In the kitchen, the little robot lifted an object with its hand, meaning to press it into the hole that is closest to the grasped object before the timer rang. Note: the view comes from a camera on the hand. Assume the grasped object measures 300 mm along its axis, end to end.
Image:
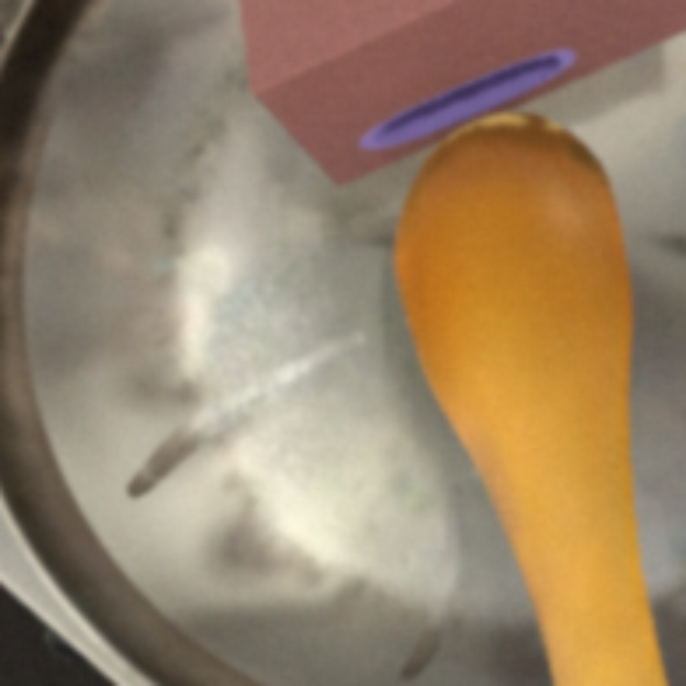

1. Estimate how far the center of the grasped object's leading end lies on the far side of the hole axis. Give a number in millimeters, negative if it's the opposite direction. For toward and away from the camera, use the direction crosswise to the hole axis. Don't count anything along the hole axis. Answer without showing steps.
3
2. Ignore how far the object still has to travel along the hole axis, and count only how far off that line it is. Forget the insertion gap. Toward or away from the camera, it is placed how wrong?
Too far away from the camera
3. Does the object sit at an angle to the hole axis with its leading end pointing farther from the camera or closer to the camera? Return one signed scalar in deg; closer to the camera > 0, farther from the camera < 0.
-2
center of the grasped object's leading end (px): (476, 125)
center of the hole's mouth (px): (466, 101)
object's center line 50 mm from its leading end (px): (522, 316)
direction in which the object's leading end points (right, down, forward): [-0.22, -0.81, 0.55]
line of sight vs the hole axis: 46 deg
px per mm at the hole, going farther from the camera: 3.5
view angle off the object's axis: 45 deg
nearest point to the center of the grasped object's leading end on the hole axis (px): (470, 115)
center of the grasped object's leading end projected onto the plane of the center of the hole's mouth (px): (473, 111)
